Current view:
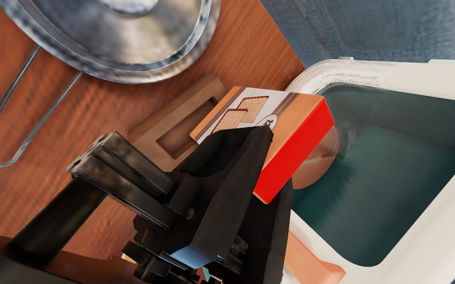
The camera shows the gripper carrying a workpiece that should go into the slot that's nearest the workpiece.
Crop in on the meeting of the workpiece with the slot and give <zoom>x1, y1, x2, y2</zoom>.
<zoom>110, 20, 310, 220</zoom>
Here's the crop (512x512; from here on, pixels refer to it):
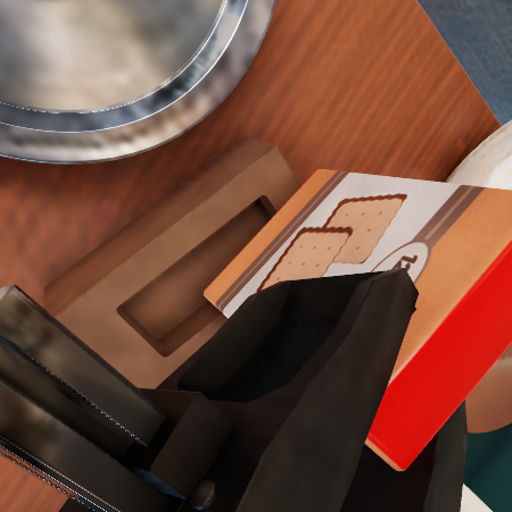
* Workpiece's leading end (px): (278, 249)
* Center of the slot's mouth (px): (213, 278)
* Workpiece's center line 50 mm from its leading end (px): (386, 298)
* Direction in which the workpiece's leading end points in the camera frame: [-0.46, -0.30, 0.83]
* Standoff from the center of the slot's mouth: 4 mm
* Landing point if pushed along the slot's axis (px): (273, 245)
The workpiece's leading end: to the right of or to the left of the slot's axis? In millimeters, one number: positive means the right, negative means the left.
19
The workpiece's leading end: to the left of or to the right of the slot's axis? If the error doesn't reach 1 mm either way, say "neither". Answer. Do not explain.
Right
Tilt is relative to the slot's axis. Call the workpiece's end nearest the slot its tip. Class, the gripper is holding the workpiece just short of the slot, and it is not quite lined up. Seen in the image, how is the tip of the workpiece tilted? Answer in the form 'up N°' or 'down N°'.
down 6°
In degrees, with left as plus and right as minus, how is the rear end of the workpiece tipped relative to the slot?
-3°
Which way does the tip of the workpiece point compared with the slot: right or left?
Left
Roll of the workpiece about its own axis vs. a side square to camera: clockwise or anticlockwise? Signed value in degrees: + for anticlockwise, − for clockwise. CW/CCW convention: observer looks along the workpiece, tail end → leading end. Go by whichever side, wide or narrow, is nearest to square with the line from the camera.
-21
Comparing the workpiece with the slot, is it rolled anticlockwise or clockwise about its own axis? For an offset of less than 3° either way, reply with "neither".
Anticlockwise
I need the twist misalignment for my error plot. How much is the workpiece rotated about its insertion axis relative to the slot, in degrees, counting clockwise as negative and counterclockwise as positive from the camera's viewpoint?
7°
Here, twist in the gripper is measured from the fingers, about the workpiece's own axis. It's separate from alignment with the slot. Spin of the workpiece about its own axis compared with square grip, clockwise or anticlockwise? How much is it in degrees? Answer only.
Anticlockwise, 6°
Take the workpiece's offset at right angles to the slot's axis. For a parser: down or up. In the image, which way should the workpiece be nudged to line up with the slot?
down
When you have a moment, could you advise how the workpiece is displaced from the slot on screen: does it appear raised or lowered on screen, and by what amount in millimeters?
Raised, 7 mm
